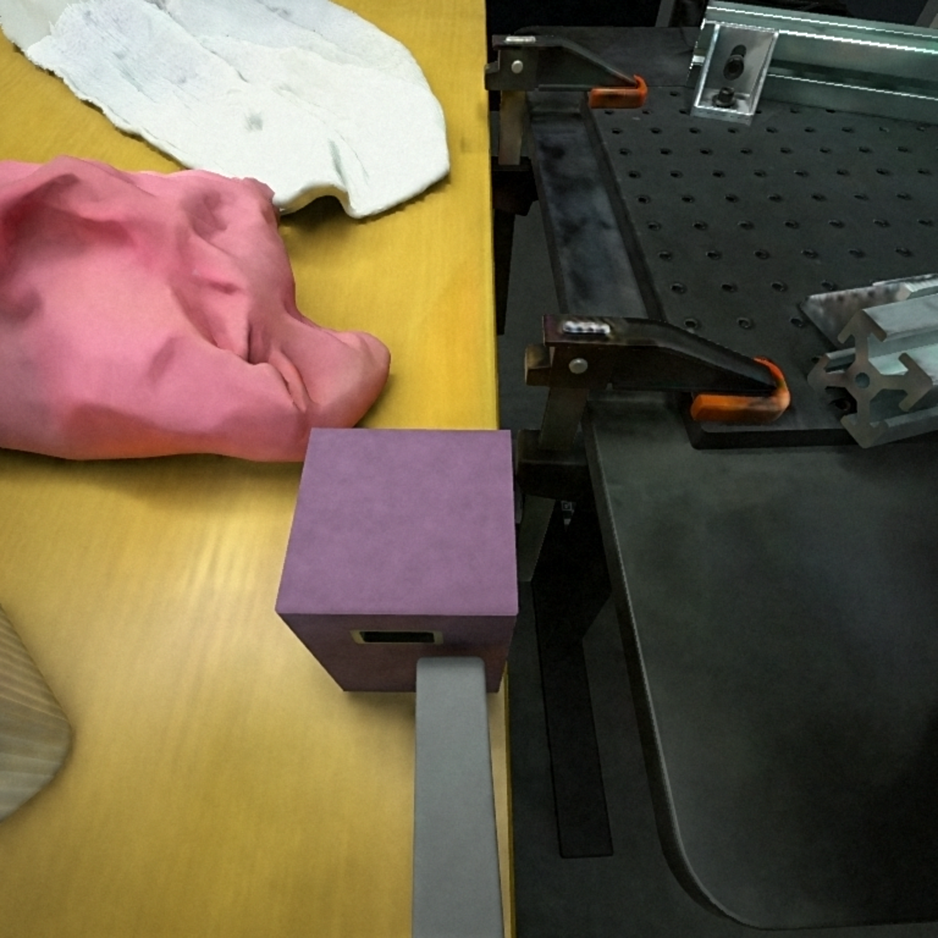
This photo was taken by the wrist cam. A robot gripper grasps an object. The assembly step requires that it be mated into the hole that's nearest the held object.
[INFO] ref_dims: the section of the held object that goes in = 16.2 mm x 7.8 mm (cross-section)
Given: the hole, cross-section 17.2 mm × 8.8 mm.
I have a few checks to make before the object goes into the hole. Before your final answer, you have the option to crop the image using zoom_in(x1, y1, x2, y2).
zoom_in(220, 540, 600, 920)
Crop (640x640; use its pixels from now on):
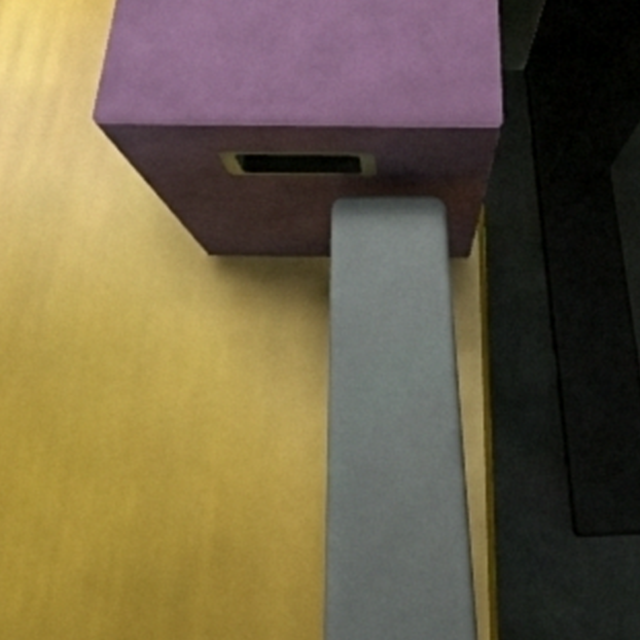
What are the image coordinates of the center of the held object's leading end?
(387, 205)
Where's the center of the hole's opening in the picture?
(299, 164)
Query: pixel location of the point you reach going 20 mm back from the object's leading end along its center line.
(391, 346)
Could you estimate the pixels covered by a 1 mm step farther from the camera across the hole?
2.1
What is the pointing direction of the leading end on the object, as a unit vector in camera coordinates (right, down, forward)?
[-0.05, -0.65, 0.76]
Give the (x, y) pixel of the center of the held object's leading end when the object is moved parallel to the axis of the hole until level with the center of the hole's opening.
(388, 182)
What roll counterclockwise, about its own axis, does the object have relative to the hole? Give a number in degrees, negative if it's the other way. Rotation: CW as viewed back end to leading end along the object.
3
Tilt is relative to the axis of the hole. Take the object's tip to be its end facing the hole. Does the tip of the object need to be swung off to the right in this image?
Yes.
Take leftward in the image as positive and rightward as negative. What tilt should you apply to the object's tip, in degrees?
-2°
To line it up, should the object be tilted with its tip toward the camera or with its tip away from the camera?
Tilt it 16° with its tip toward the camera.
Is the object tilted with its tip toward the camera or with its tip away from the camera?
It's tilted 16° with its tip away from the camera.
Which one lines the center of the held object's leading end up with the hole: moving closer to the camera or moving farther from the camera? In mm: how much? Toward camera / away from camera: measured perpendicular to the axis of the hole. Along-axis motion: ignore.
8 mm closer
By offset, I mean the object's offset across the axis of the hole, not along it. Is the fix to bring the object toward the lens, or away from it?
Toward the lens, 8 mm.
